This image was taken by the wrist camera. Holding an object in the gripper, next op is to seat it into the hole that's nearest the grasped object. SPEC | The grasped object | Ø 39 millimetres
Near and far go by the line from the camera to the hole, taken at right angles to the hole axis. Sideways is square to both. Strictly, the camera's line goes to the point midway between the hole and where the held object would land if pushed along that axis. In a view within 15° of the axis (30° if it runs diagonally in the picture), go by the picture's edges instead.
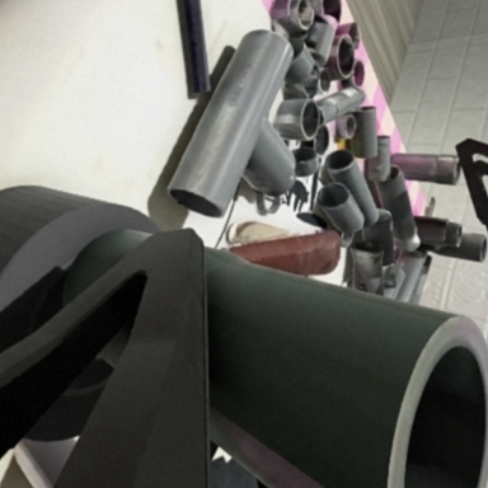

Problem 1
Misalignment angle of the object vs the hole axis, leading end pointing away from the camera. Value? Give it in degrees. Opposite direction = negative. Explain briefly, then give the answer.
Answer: If it were straight, the object would be seen about 42° from end-on
It's seen about 34° from end-on
Its rear end leans 42 - 34 = 8° closer to the camera, so its leading end points farther from the camera
=> 8
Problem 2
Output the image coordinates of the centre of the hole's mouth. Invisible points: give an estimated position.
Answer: [98, 319]
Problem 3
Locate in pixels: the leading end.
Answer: [119, 287]
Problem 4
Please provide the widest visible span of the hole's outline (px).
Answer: 147 px
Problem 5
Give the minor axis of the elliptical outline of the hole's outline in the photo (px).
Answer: 103 px
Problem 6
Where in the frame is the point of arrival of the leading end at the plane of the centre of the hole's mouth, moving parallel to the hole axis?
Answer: [114, 285]
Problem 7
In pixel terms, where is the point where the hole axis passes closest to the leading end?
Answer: [102, 323]
